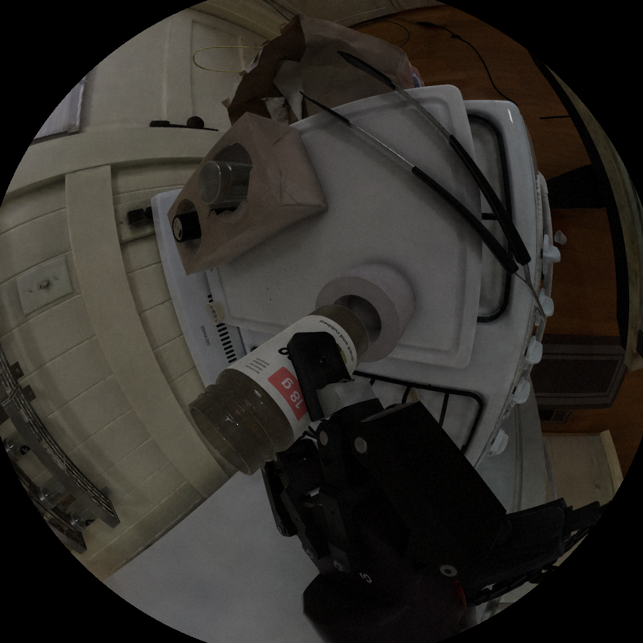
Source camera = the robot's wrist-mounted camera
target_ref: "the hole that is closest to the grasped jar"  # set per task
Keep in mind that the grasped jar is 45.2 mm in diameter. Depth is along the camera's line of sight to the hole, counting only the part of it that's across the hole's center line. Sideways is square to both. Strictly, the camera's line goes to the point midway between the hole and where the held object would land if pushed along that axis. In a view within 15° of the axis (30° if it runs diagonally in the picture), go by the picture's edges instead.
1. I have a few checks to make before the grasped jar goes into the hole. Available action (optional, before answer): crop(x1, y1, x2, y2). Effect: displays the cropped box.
crop(200, 150, 500, 450)
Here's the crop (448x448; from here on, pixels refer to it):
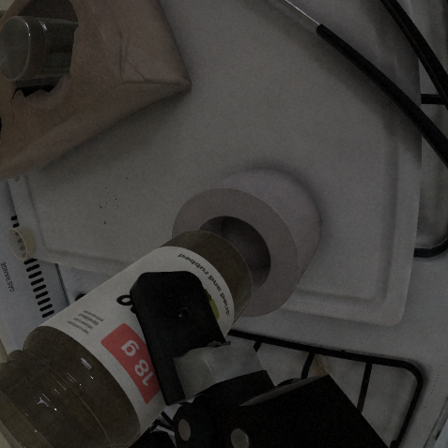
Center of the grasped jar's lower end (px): [207, 275]
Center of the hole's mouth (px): [230, 256]
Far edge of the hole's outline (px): [206, 278]
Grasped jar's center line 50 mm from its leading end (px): [137, 339]
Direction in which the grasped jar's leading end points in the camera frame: [0.53, -0.40, 0.75]
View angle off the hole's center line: 35.6°
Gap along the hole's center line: 44.2 mm
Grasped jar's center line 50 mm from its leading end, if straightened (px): [137, 338]
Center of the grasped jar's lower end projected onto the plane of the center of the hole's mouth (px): [246, 240]
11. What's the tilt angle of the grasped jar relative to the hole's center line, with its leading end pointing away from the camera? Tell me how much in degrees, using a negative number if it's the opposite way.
0.1
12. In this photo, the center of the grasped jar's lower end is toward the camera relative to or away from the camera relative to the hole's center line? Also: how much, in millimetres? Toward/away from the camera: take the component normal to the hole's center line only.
Toward, 15.3 mm
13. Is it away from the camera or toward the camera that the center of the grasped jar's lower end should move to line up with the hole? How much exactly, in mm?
Away, 15.3 mm
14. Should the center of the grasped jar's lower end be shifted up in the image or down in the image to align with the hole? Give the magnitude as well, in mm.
Down, 0.7 mm
